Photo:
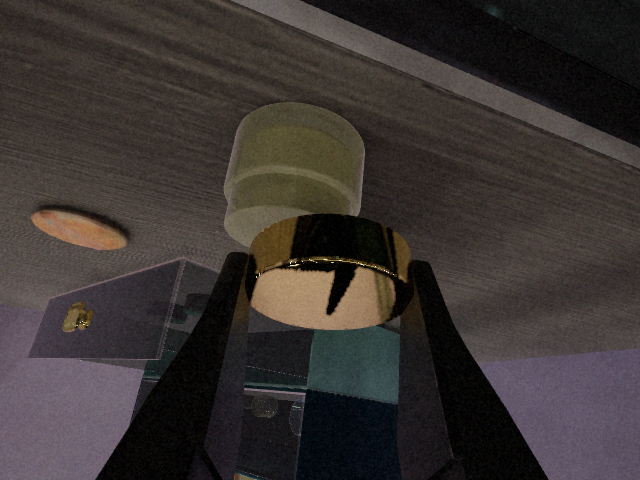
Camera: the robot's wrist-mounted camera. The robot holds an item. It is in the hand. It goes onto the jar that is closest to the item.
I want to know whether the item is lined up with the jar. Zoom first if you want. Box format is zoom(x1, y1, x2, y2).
zoom(210, 30, 560, 380)
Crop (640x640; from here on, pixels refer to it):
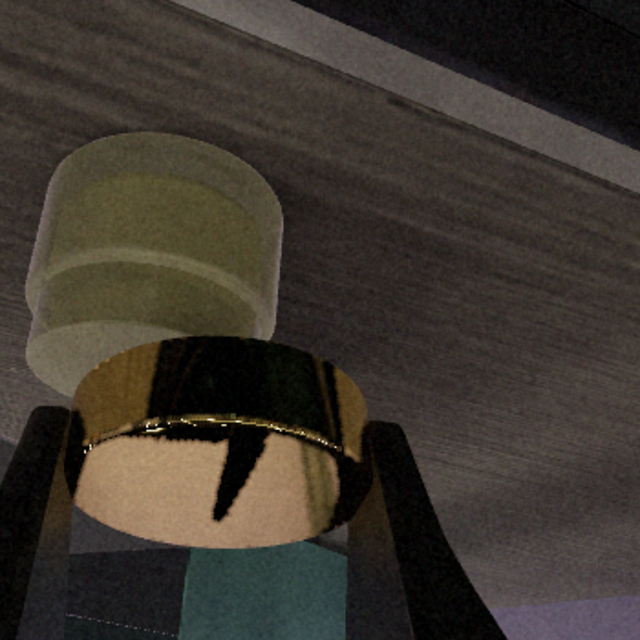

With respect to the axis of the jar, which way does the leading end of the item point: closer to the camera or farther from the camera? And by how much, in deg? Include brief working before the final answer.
Leading end at (218,420)
10 mm back along its center line: (217,468)
If it were straight, that would be at (213,470)
The difference has a component of 2.6 px closer to the camera
At about 1.59 px/mm, that's 2.6 / 1.59 = 1.6 mm
Its back end leans asin(1.6 / 10) = 9° that way, so its leading end points farther from the camera
Answer: Farther, 9°

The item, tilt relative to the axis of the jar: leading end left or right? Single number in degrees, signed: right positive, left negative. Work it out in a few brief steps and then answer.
Leading end at (218,420)
10 mm back along its center line: (217,468)
If it were straight, that would be at (213,470)
The difference has a component of 3.0 px right
At about 5.44 px/mm, that's 3.0 / 5.44 = 0.6 mm
Its back end leans asin(0.6 / 10) = 3° that way, so its leading end points left
Answer: -3

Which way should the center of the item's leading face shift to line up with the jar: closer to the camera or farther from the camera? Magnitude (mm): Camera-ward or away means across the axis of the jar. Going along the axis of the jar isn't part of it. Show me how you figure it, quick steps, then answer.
Leading end at (218,420), jar at (140,377)
Gap along the axis ≈ 11.2 mm
Pushed straight on, it lands at (224,366)
Its miss has a component of 21.7 px closer to the camera
Scale that way ≈ 1.98 px/mm
Offset = 21.7 / 1.98 = 11.0 mm
Answer: Farther, 11.0 mm

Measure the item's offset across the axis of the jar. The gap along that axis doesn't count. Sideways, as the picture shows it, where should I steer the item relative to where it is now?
Further left

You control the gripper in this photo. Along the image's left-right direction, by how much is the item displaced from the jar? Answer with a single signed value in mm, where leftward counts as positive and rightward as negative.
-16.5 mm
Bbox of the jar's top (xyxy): [25, 323, 255, 418]
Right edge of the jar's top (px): (255,392)
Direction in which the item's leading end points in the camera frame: [0.04, -0.85, 0.53]
